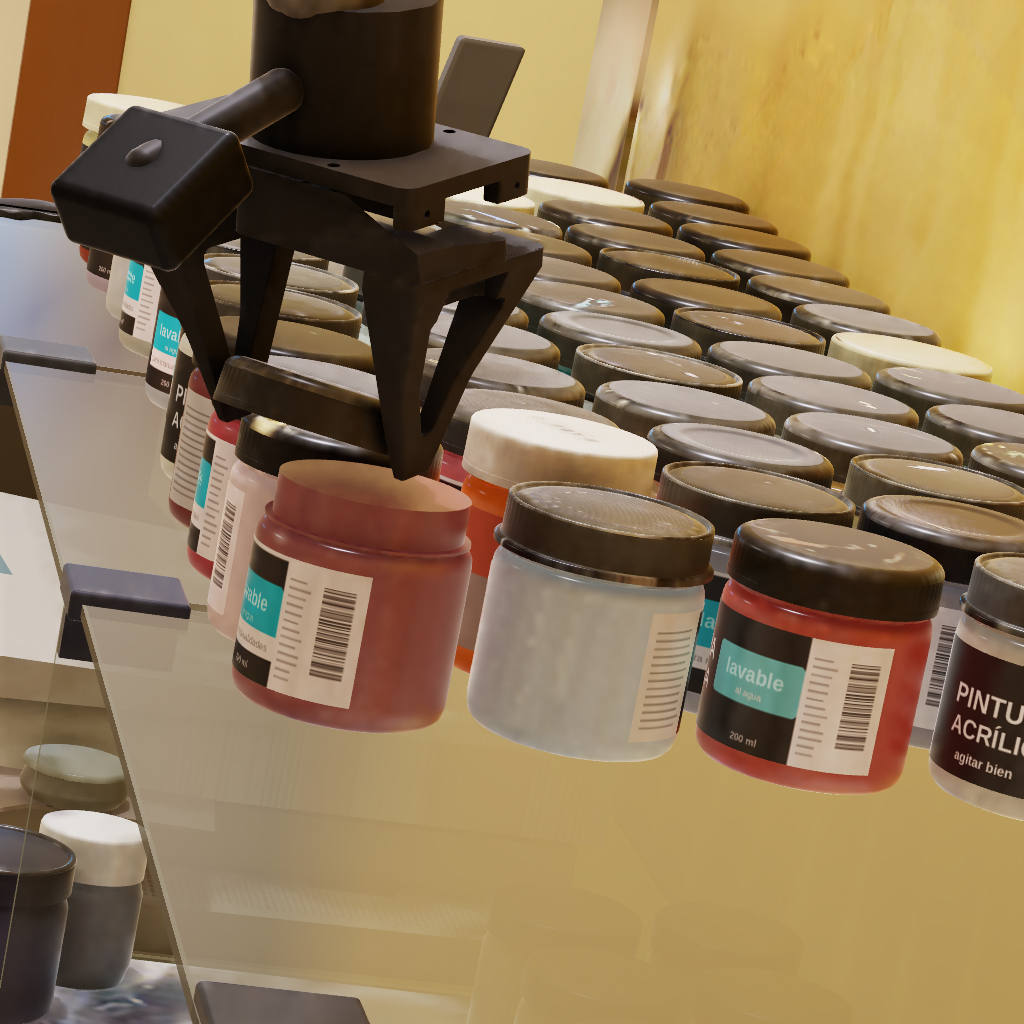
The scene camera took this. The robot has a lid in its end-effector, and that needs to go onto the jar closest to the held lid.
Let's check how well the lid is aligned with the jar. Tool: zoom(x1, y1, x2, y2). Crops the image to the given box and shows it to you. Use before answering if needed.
zoom(0, 180, 530, 710)
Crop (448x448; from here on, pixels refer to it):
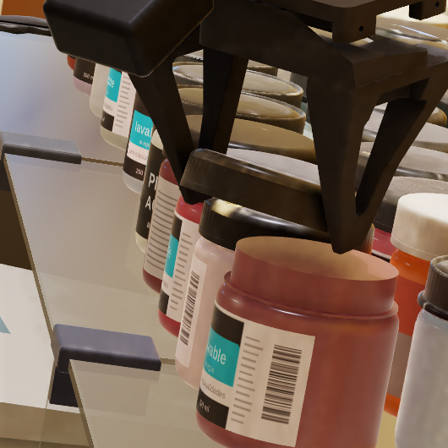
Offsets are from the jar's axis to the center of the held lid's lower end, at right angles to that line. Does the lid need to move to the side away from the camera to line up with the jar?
No
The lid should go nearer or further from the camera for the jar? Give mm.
Nearer, 4.4 mm.
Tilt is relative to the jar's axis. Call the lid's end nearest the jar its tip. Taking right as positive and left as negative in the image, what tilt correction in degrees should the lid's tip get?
7°
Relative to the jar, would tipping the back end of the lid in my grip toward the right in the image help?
No
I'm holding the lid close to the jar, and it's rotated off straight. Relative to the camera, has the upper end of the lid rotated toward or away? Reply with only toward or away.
away
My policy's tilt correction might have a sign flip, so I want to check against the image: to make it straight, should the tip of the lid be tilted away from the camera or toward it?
The tip should be tilted away from the camera.
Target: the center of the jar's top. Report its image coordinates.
[317, 257]
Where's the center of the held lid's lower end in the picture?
[269, 212]
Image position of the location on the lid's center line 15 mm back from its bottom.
[281, 174]
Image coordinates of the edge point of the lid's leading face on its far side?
[268, 210]
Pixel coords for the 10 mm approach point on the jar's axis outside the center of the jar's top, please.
[322, 231]
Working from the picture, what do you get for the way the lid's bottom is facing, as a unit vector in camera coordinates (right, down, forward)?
[-0.30, 0.95, 0.03]
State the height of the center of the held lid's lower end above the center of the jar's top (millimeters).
12.6 mm
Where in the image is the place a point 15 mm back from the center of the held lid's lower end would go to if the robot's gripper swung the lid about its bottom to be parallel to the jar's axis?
[276, 173]
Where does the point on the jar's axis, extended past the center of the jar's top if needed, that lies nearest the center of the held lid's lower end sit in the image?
[323, 225]
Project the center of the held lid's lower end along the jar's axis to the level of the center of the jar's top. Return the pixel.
[263, 245]
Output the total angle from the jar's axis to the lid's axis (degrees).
12°
